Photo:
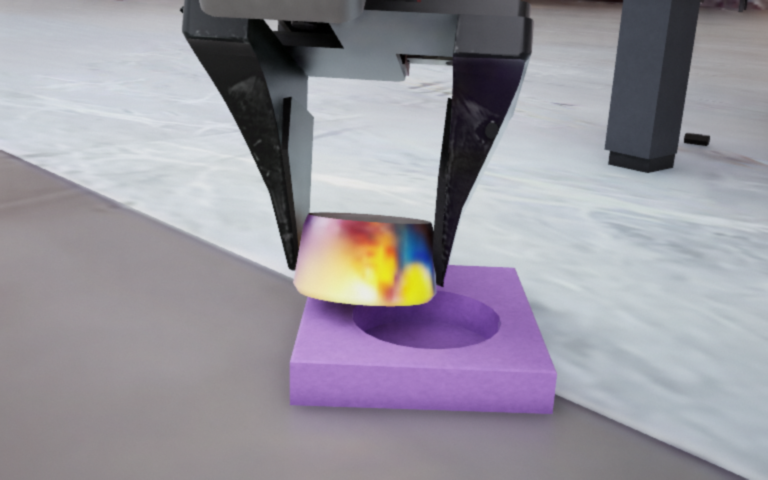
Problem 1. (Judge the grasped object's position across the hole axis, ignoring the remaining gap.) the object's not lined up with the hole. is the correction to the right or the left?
to the right
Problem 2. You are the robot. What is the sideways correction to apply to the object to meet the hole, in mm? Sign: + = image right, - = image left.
+25 mm
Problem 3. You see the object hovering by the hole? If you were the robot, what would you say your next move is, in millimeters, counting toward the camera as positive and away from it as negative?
+2 mm
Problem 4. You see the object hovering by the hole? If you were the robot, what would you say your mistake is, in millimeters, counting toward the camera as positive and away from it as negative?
-2 mm
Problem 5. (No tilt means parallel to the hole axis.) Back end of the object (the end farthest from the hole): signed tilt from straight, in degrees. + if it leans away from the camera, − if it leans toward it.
13°
